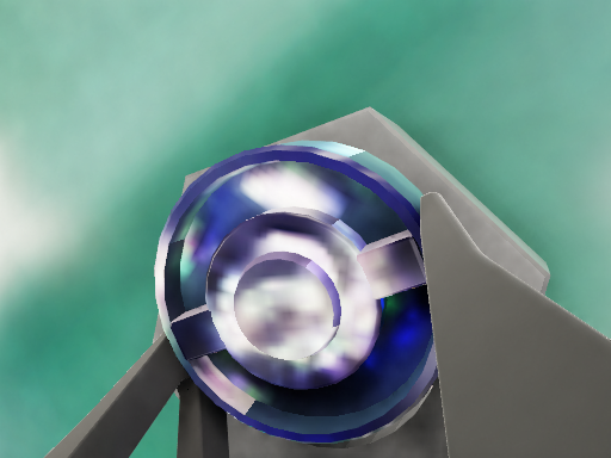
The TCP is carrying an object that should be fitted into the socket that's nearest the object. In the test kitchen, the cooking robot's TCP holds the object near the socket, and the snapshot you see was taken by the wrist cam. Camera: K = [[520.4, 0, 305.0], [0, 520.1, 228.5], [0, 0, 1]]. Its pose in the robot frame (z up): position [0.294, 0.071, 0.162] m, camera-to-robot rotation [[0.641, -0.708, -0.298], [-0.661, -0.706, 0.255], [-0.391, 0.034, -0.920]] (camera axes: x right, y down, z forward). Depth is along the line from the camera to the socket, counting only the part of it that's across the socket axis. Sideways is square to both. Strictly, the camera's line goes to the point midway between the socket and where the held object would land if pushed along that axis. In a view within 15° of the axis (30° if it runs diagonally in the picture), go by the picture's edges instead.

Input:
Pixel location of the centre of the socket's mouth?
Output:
(316, 324)
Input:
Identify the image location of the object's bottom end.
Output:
(315, 276)
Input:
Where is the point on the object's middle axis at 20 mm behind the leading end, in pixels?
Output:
(287, 305)
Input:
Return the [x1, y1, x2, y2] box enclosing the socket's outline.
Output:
[212, 201, 442, 448]
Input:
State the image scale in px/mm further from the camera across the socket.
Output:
3.3
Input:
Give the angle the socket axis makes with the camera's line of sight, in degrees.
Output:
25 degrees
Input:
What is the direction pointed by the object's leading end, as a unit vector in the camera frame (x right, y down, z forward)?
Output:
[0.31, -0.21, 0.93]
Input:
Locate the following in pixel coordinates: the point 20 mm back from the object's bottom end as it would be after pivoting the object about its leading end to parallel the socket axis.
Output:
(279, 288)
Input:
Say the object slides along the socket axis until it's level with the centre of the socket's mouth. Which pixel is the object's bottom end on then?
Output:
(337, 269)
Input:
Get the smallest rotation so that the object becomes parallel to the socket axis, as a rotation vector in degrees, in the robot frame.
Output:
[-11, 4, 0]
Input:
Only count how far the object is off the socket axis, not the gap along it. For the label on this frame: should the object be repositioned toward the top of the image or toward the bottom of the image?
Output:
Bottom
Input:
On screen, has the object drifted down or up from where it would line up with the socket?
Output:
Up
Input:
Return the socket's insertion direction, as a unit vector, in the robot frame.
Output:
[0.00, 0.00, -1.00]
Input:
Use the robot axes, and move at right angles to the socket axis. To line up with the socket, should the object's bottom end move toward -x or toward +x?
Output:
-x
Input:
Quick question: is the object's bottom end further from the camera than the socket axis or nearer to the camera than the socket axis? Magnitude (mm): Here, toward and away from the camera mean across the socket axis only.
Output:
Nearer, 12 mm
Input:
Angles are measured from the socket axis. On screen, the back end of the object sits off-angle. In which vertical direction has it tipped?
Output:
Down
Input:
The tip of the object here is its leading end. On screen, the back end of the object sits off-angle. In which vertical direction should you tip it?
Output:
Up
